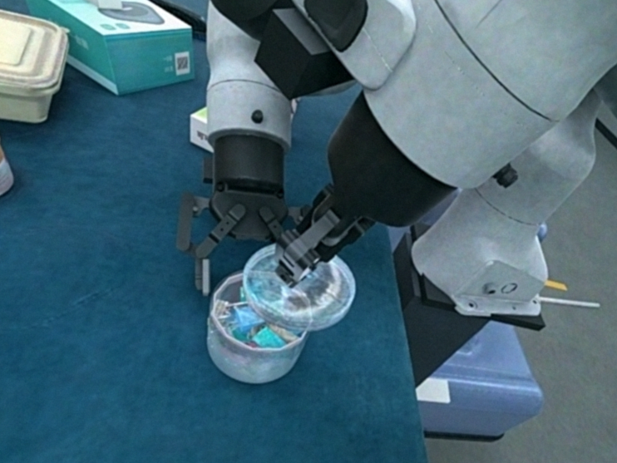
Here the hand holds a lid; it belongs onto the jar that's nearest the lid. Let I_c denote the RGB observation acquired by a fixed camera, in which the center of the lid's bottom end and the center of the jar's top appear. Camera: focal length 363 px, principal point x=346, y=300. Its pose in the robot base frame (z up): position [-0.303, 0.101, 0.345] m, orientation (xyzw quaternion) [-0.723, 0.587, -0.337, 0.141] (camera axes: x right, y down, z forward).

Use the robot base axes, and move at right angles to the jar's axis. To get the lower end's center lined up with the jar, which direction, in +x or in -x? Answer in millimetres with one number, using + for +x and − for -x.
-14
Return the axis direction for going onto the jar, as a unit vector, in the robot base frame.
[0.00, 0.00, -1.00]
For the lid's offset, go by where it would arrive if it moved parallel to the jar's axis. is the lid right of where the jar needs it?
yes
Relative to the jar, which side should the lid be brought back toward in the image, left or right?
Left
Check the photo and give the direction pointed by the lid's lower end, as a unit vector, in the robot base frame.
[-0.03, -0.11, -0.99]
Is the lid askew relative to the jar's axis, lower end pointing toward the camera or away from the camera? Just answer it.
toward
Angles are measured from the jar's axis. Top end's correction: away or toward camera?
toward
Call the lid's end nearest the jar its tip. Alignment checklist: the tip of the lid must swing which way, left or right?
left
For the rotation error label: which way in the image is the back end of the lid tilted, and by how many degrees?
Left, 6°
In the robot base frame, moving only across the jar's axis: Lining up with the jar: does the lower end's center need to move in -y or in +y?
+y
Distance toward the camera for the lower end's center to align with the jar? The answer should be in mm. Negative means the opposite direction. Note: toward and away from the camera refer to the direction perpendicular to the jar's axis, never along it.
14
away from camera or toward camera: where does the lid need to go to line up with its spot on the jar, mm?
toward camera, 14 mm
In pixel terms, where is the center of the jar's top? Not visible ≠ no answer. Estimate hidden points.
x=264, y=307
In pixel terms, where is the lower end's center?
x=299, y=287
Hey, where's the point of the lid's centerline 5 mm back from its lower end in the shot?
x=300, y=283
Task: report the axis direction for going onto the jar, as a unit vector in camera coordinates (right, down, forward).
[-0.32, 0.60, 0.73]
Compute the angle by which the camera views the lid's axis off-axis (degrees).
43
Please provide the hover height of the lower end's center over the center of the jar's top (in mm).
26
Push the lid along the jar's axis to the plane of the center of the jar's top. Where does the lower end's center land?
x=293, y=304
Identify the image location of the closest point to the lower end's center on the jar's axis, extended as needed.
x=269, y=290
